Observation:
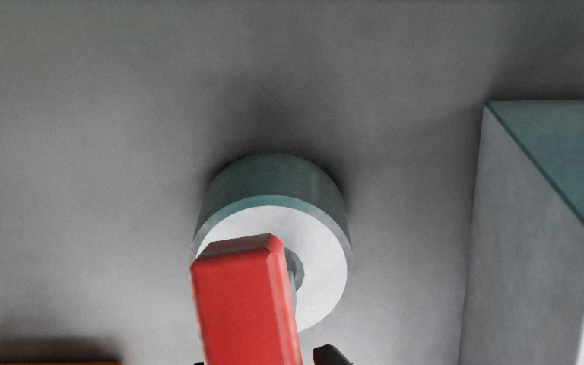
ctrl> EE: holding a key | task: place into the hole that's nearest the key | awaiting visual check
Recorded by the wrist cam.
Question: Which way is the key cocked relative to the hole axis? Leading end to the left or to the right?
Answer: right
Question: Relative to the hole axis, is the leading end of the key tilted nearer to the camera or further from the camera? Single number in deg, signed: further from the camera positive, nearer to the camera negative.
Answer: 20
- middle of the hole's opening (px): [270, 273]
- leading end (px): [279, 286]
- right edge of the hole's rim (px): [302, 274]
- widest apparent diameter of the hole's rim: 63 px
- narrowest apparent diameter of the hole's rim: 53 px
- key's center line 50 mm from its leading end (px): [266, 350]
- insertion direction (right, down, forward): [0.00, -0.42, 0.91]
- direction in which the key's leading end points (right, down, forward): [0.03, -0.08, 1.00]
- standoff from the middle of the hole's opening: 5.2 mm
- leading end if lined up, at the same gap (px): [270, 284]
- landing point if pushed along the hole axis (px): [279, 275]
